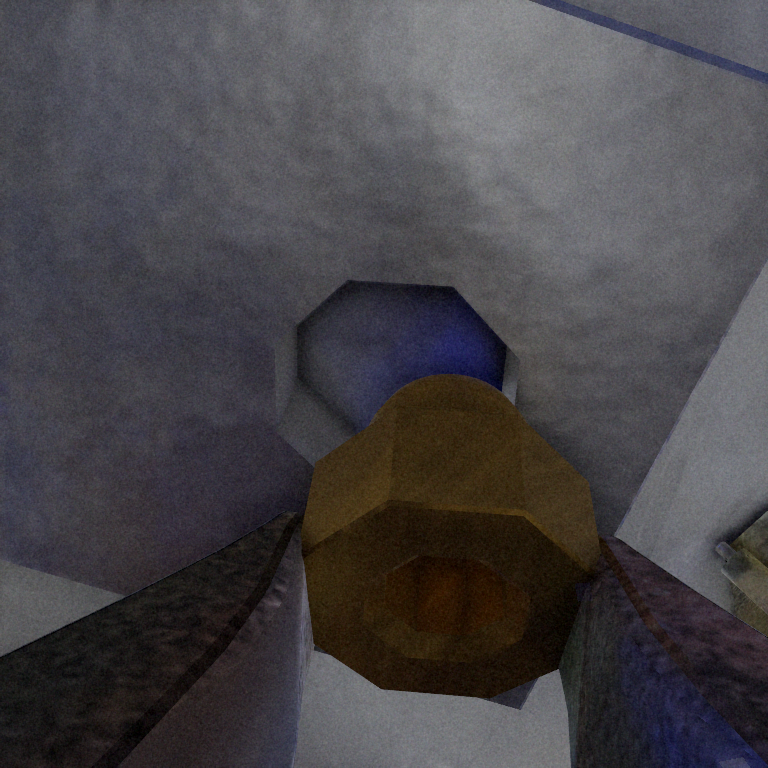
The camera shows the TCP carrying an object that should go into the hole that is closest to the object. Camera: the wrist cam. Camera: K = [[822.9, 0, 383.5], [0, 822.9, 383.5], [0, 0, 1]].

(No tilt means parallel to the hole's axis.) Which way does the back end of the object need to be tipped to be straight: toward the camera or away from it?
The back end needs to be tipped toward the camera.
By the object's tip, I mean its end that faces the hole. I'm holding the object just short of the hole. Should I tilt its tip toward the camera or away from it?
Away from the camera.
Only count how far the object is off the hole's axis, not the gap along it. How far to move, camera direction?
1.8 mm toward the camera.
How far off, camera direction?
1.8 mm too far from the camera.
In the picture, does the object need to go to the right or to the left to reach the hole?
It needs to go to the left.
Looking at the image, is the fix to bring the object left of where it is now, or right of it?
The fix is to bring it left.
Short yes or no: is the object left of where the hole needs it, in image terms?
No
